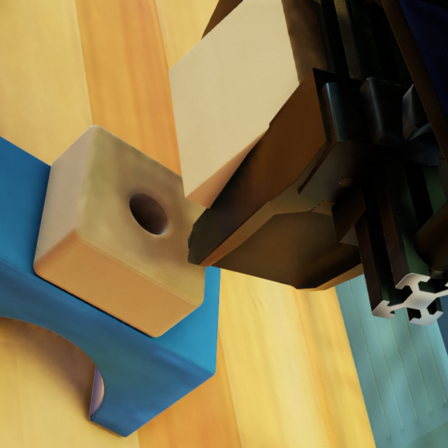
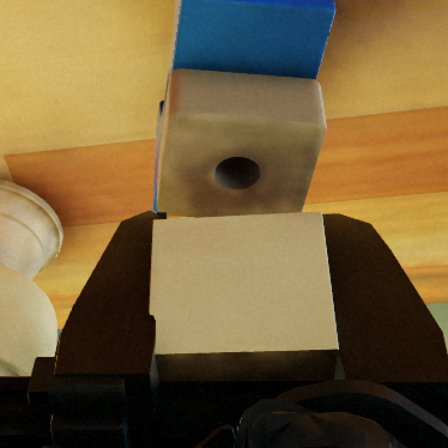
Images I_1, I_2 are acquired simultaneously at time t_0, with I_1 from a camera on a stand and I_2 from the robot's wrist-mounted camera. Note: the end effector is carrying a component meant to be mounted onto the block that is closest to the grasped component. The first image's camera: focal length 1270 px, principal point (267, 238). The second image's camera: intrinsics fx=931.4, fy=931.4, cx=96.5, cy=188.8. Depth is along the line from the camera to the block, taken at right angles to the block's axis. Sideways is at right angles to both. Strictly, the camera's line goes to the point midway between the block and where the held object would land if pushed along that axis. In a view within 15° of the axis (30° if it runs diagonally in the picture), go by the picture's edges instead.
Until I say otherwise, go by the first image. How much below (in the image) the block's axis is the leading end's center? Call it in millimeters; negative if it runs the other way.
3.4

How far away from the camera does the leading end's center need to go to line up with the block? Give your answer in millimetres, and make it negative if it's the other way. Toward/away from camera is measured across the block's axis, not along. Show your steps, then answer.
The first image: leading end at (237, 161), block at (148, 211)
The second image: leading end at (240, 266), block at (237, 173)
Let g be the gap along the axis, d the offset away from the first image's camera, and s the offset downward in the first image
s ≈ 3.4 mm
In the first image it looks 17.9 mm out along the axis: 0.81 g + 0.59 d - 0.01 s = 17.9
In the second image it looks -0.2 mm across the axis (right is positive): 0.76 d - 0.65 s = -0.2
Solving: g = 20.2 mm, d = 2.6 mm
Final answer: -2.6

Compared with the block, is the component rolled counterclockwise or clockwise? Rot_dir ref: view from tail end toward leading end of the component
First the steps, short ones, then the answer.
Across its leading end, its midline runs from (175, 132) to (294, 187)
Matched to the block, that would run from (175, 120) to (296, 199)
So it's rolled about 11° counterclockwise
Final answer: counterclockwise

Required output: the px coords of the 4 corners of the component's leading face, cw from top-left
(167, 70), (283, 128), (307, 251), (184, 198)

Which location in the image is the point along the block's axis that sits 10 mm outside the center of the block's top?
(182, 182)

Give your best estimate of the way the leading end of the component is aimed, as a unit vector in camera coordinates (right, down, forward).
[-0.67, 0.51, 0.54]

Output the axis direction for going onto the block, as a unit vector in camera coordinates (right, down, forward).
[-0.67, 0.51, 0.54]

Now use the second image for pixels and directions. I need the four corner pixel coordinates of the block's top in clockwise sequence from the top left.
(168, 112), (330, 125), (299, 228), (154, 217)

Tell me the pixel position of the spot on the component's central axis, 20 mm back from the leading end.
(243, 356)

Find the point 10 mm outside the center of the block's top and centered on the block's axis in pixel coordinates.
(238, 210)

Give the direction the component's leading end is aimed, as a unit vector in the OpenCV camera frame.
[0.07, -0.72, 0.69]

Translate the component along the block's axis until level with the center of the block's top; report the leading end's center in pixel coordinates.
(236, 188)

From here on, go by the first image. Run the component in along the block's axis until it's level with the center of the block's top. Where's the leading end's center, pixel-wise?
(167, 219)

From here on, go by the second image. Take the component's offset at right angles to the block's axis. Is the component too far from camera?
Yes
